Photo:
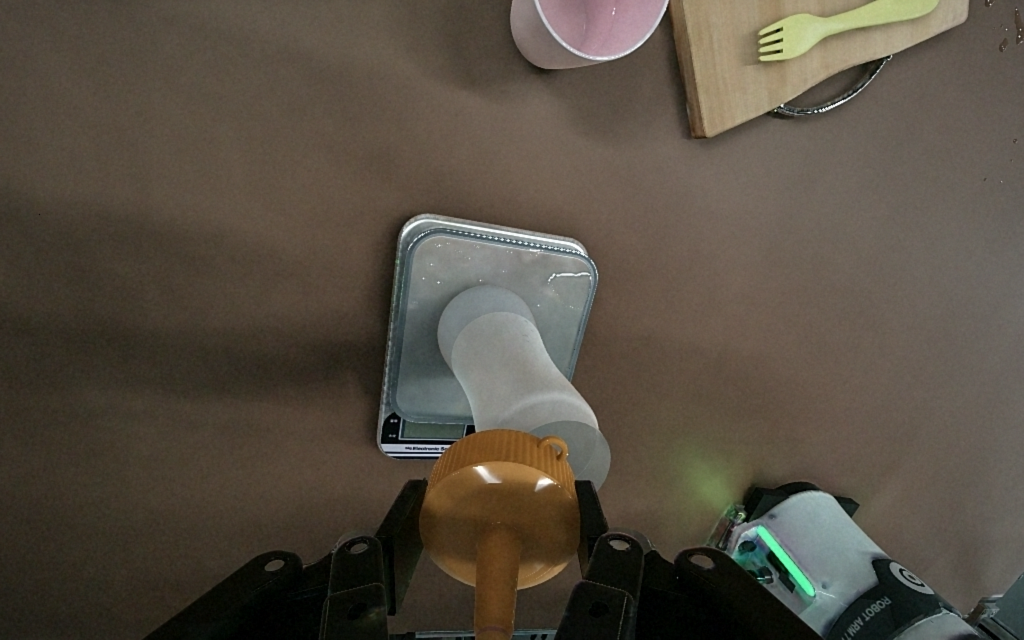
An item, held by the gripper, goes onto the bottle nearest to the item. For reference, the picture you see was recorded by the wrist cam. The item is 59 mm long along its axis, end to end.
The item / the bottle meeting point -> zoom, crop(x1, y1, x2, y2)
crop(330, 260, 700, 630)
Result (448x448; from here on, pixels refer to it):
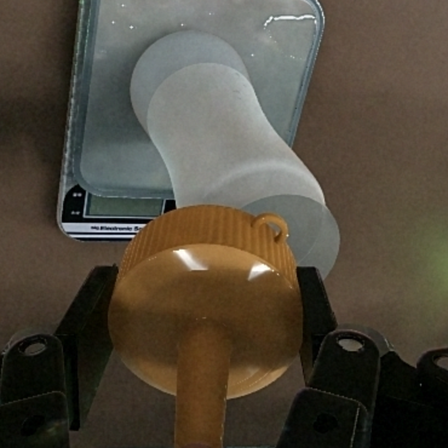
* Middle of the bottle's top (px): (259, 230)
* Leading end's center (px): (208, 280)
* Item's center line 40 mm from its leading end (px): (200, 407)
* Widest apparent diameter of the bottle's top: 143 px
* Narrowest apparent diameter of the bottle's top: 111 px
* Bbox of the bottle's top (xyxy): [189, 168, 325, 287]
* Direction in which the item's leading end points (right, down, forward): [0.02, -0.32, 0.95]
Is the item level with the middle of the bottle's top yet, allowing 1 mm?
No
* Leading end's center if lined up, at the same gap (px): (279, 272)
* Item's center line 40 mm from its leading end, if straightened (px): (246, 408)
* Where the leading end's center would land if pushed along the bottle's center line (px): (195, 236)
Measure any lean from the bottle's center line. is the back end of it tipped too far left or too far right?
left
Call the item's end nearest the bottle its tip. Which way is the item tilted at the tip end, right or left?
Right
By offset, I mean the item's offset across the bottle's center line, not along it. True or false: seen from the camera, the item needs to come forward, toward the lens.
False
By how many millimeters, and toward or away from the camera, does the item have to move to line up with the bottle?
8.6 mm away from the camera.
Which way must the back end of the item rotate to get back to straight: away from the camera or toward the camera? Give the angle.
Away from the camera, 7.0°
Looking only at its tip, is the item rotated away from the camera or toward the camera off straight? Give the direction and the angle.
Away from the camera, 7.0°
